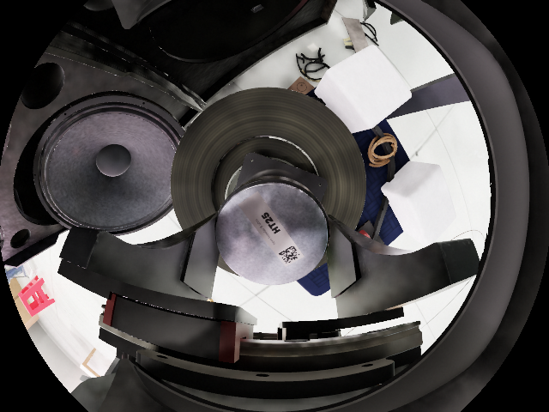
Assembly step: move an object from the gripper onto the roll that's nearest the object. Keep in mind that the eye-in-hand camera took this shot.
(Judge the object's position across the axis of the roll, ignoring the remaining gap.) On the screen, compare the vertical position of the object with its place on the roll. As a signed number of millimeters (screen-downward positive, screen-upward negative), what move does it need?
-12.5 mm
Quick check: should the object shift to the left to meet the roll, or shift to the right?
It should shift to the left.
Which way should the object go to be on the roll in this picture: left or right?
left
